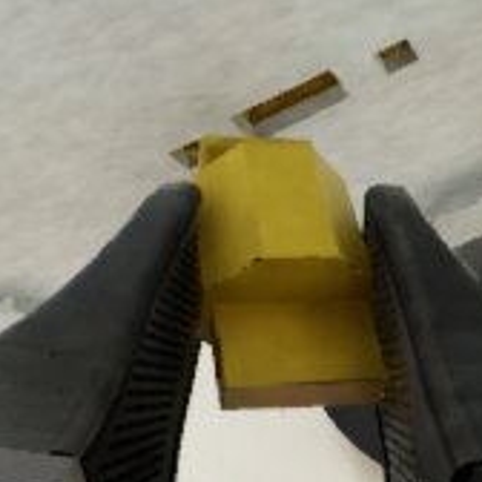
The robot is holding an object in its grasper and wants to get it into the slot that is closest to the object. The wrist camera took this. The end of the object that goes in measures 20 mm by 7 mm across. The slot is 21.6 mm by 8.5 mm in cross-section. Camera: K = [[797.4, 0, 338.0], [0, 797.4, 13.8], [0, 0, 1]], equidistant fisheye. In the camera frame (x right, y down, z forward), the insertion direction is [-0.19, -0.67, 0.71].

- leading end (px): (254, 150)
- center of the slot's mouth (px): (290, 108)
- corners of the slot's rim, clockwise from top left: (231, 120), (328, 72), (349, 97), (255, 141)
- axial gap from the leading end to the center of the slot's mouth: 12.7 mm
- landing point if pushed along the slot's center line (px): (246, 97)
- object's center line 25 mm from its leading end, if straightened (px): (275, 272)
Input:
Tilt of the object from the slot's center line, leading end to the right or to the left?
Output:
left
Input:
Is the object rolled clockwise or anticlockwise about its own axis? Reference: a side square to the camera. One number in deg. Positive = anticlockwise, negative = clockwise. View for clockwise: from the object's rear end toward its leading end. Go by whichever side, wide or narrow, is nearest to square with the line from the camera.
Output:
-16
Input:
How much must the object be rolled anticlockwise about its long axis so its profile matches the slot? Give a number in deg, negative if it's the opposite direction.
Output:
41
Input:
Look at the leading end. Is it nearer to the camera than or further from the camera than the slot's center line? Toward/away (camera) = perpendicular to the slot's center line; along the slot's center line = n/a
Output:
nearer
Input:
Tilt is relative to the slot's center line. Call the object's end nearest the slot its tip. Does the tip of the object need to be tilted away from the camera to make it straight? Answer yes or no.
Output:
no
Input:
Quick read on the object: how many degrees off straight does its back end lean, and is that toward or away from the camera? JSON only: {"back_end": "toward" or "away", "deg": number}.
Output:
{"back_end": "toward", "deg": 14}
